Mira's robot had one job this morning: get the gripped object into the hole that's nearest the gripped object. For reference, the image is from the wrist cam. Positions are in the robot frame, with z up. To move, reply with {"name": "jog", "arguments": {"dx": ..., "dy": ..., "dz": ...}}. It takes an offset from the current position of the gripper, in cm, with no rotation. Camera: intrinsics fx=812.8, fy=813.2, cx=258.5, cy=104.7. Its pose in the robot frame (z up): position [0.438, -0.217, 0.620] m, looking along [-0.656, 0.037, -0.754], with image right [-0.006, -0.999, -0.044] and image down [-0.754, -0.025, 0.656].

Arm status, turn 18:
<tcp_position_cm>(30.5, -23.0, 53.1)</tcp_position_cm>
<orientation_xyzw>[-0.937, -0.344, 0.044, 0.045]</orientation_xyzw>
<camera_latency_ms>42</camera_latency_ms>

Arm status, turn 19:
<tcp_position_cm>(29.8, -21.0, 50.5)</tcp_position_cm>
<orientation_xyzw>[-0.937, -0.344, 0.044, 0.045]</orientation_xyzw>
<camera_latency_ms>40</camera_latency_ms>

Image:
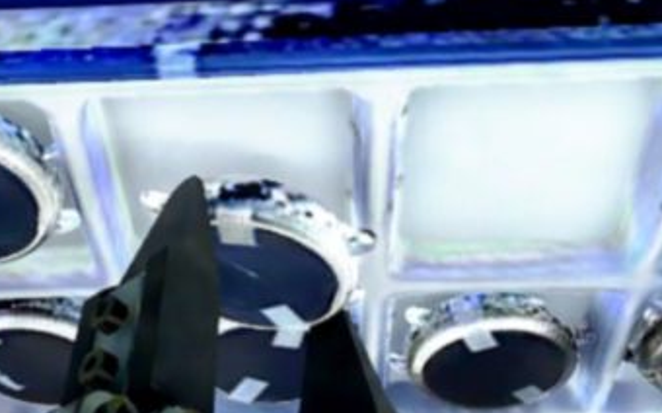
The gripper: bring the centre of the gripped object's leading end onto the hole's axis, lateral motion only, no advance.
{"name": "jog", "arguments": {"dx": 0.9, "dy": 0.6, "dz": 0.0}}
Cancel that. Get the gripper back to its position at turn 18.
{"name": "jog", "arguments": {"dx": 0.7, "dy": -2.0, "dz": 2.6}}
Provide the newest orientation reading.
[-0.937, -0.344, 0.044, 0.045]
